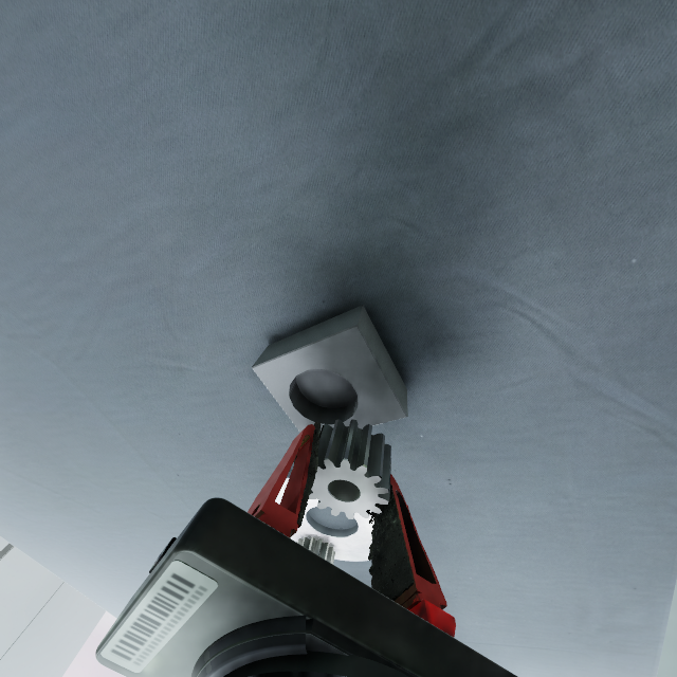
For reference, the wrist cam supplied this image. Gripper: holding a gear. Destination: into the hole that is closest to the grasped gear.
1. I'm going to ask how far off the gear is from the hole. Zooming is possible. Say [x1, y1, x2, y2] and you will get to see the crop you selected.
[240, 310, 460, 530]
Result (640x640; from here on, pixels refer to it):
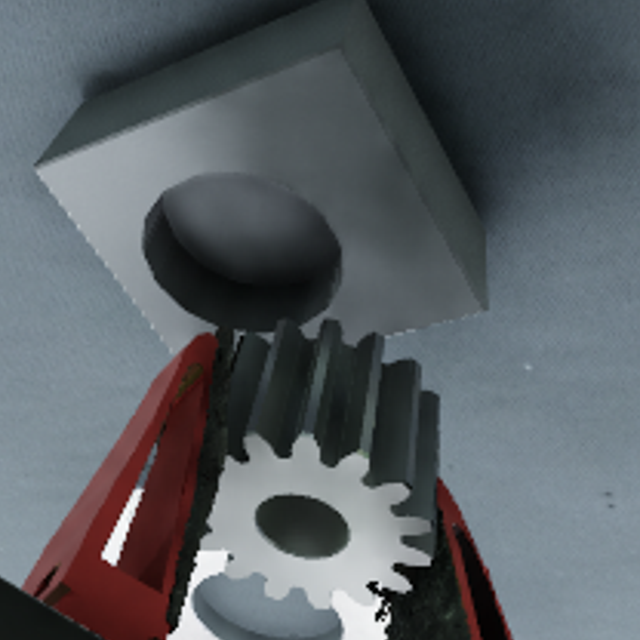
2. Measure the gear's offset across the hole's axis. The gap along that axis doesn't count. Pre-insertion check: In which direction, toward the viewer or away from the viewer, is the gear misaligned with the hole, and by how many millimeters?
Away from the viewer, 4.2 mm
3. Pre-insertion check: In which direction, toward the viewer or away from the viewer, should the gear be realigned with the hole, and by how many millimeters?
Toward the viewer, 4.2 mm
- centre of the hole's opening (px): (240, 257)
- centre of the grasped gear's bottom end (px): (325, 403)
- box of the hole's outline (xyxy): [142, 173, 343, 333]
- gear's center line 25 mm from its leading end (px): (302, 525)
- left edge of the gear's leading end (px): (216, 371)
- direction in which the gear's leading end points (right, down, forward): [0.19, -0.46, 0.87]
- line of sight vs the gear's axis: 48°
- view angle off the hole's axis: 43°
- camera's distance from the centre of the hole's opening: 18.6 cm
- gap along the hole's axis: 27.4 mm
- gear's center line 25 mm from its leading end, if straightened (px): (304, 528)
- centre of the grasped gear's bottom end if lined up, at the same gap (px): (207, 354)
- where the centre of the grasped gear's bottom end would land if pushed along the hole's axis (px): (343, 299)
